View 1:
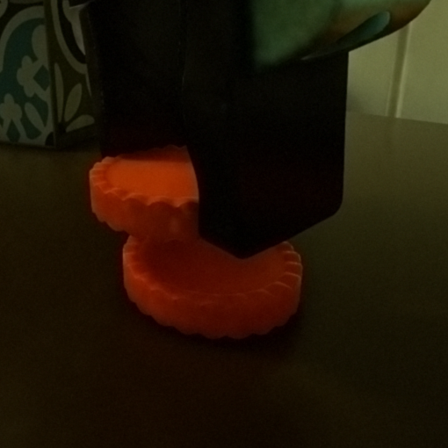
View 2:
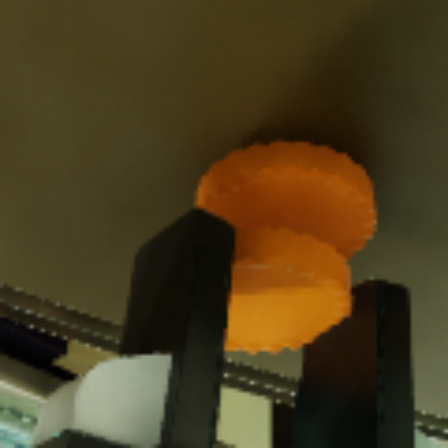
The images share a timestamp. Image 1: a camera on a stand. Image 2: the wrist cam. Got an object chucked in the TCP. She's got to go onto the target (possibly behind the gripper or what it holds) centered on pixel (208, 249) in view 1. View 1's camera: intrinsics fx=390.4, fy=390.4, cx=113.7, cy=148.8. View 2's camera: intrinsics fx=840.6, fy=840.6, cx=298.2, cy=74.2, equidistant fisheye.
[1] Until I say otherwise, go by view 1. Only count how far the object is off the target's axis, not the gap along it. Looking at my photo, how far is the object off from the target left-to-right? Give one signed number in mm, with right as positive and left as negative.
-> -5.6 mm
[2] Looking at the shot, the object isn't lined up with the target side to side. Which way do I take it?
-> Right
